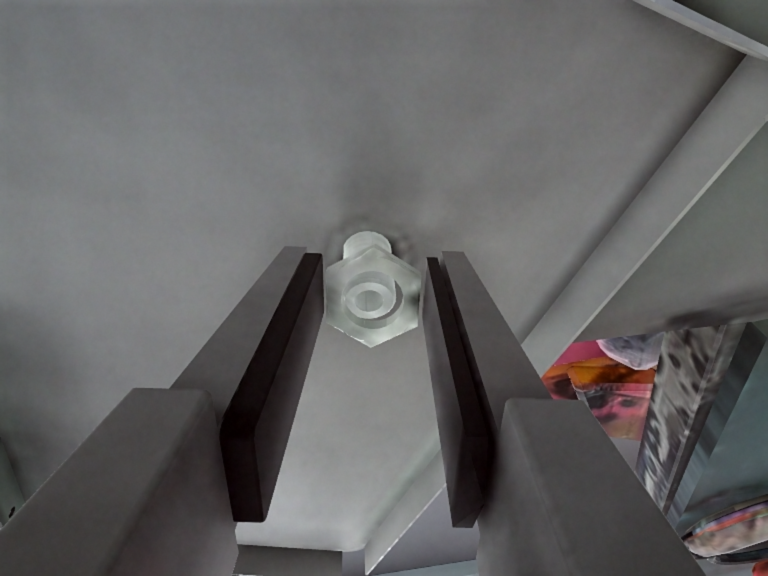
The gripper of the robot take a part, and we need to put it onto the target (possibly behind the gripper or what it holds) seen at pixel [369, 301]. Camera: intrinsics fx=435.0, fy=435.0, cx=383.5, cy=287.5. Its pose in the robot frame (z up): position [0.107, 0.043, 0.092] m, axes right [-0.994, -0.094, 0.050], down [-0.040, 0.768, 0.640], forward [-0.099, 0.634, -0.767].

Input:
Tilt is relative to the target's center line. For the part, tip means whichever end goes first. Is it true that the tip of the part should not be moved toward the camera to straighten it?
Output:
No
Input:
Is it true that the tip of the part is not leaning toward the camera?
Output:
Yes
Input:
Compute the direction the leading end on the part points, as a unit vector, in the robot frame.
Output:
[-0.10, 0.32, -0.94]
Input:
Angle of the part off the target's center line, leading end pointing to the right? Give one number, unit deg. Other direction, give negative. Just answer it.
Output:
+4
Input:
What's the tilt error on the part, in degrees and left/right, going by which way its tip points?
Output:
4° right
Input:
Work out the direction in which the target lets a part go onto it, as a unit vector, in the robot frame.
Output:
[0.00, 0.00, -1.00]
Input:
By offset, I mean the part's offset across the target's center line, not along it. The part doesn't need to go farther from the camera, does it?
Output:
Yes, it does.
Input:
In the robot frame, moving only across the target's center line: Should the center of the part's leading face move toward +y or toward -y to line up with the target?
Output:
+y
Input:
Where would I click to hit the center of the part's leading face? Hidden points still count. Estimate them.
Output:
[373, 293]
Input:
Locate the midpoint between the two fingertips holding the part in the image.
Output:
[373, 284]
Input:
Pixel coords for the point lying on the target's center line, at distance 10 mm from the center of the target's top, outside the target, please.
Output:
[370, 337]
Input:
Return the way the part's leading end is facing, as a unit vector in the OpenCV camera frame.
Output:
[0.02, -0.35, 0.93]
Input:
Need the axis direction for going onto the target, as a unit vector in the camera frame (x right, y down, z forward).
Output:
[-0.05, -0.64, 0.77]
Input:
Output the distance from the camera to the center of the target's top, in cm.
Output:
8.8 cm
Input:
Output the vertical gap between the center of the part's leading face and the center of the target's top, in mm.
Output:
3.1 mm
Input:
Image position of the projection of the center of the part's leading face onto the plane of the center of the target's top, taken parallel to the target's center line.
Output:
[372, 283]
